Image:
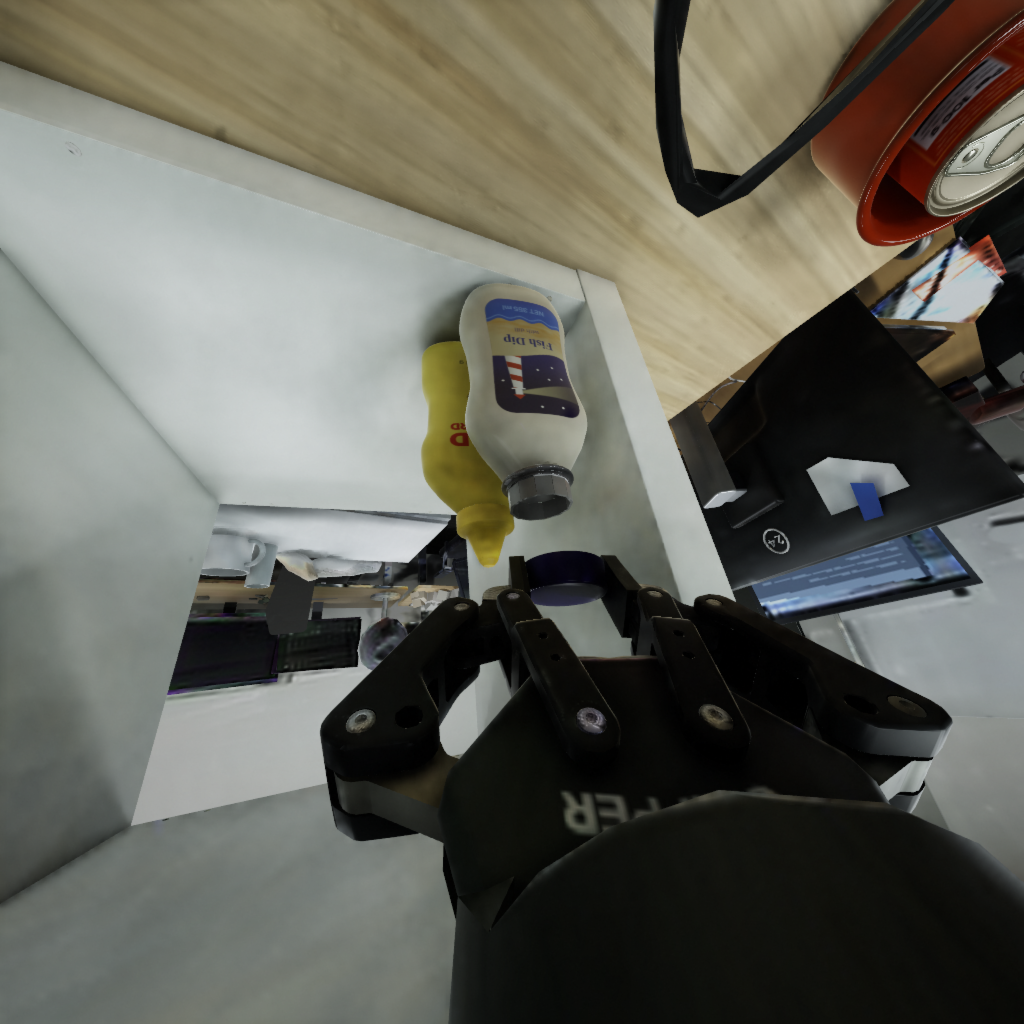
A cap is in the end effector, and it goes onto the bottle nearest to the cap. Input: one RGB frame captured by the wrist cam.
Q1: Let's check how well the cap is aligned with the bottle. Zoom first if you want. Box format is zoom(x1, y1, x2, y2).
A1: zoom(460, 450, 660, 650)
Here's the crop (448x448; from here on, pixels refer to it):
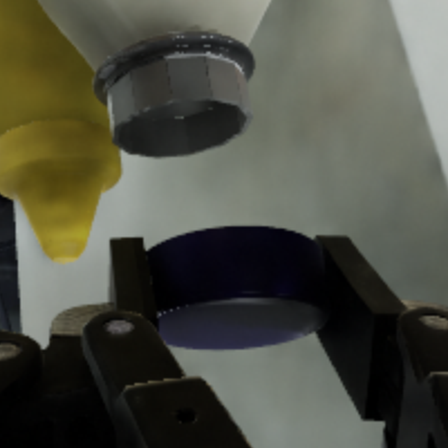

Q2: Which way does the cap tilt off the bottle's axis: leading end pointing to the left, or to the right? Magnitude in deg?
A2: Right, 4 degrees

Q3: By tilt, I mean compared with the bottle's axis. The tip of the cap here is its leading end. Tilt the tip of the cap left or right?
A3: Left

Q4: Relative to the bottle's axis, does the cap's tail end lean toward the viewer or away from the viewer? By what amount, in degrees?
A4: Toward, 7 degrees

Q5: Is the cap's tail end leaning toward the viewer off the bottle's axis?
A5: Yes

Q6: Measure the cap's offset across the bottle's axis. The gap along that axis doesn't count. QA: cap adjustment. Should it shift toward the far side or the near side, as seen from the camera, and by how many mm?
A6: Far side, 2.7 mm

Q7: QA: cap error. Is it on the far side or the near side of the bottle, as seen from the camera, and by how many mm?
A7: Near side, 2.7 mm

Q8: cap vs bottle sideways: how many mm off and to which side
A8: 5.3 mm, right

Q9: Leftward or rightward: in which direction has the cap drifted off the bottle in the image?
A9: Rightward
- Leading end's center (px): (228, 262)
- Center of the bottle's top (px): (181, 130)
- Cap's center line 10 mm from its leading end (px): (233, 306)
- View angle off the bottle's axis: 66 degrees
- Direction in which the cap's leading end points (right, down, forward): [-0.02, -0.86, 0.51]
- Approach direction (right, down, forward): [-0.11, -0.91, 0.41]
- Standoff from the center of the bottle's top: 34.4 mm
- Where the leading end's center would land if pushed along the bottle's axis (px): (203, 122)
